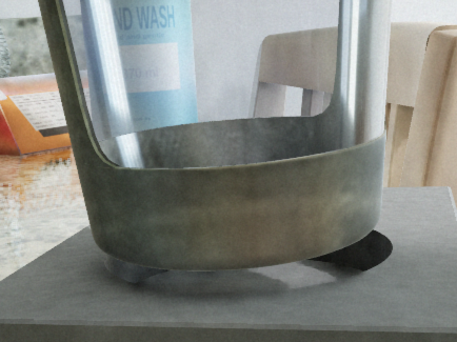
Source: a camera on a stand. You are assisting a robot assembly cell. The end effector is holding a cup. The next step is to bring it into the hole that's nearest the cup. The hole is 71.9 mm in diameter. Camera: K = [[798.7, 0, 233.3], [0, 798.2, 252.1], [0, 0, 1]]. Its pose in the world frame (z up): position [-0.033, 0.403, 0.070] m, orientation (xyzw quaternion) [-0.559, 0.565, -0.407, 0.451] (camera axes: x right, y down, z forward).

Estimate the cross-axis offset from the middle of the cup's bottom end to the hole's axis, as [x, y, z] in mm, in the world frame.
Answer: [6.9, -2.1, 0.0]
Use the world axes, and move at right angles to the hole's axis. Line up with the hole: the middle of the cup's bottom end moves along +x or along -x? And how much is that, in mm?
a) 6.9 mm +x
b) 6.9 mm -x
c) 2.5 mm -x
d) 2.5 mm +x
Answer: a
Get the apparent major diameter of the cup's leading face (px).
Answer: 282
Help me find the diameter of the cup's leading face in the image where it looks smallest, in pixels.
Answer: 74
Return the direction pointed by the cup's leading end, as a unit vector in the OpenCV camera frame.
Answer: [0.08, 0.95, 0.29]
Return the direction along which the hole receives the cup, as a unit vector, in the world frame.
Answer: [0.00, 0.00, -1.00]
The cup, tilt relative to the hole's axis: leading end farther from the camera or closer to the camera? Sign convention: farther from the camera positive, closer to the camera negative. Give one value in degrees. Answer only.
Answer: 1
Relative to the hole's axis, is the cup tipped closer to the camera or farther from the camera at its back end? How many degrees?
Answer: 1° closer
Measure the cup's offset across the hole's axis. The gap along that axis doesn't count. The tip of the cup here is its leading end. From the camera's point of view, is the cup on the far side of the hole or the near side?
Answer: The near side
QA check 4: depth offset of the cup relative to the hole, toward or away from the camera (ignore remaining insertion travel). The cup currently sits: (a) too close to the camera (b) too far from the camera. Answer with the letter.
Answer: a
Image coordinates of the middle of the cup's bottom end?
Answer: (237, 230)
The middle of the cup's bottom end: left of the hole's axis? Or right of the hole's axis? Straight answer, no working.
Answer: left
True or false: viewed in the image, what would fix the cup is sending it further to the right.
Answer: True
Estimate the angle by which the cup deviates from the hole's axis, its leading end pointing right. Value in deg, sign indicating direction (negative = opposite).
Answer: 1
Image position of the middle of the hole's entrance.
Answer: (247, 248)
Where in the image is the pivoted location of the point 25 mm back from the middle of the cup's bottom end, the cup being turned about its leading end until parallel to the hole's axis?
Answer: (231, 126)
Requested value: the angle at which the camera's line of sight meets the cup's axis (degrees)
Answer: 75
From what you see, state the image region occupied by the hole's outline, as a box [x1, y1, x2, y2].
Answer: [105, 216, 392, 292]
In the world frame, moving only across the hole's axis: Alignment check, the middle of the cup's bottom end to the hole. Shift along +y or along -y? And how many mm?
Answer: 2.1 mm -y
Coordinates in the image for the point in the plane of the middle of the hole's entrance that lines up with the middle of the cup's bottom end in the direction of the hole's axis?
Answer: (238, 255)
